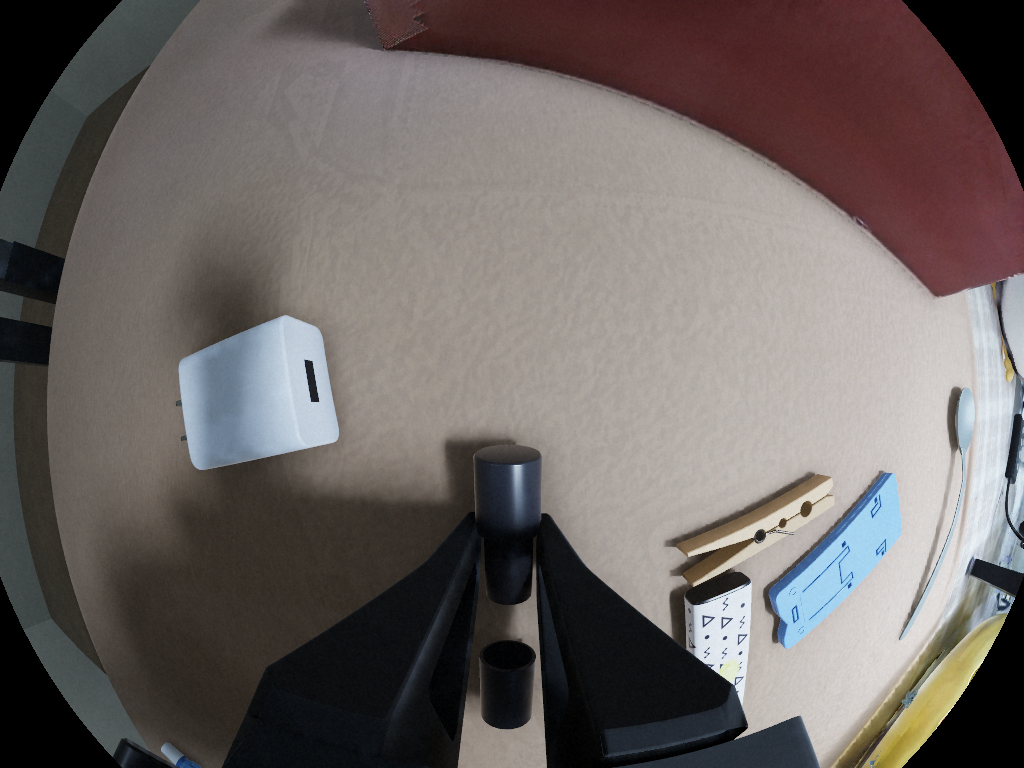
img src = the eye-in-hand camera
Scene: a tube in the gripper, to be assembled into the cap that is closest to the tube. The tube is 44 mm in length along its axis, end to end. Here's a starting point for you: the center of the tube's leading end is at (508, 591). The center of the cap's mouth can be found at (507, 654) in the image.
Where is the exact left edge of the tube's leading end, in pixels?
(485, 590)
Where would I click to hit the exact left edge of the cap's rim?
(482, 653)
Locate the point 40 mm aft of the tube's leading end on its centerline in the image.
(508, 466)
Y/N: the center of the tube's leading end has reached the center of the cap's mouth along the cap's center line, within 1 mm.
No
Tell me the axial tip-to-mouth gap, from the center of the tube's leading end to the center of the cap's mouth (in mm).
23.5 mm
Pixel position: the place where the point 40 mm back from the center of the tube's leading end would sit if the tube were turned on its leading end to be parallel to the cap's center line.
(511, 461)
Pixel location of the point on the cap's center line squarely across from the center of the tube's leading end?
(509, 594)
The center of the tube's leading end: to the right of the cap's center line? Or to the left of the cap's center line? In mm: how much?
Left, 0.1 mm
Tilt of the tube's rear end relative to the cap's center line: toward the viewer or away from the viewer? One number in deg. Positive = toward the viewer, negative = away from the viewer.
+8.8
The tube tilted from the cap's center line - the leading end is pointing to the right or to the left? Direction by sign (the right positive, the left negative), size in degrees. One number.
+1.3
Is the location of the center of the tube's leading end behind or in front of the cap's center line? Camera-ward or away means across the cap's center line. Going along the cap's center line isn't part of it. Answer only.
Behind
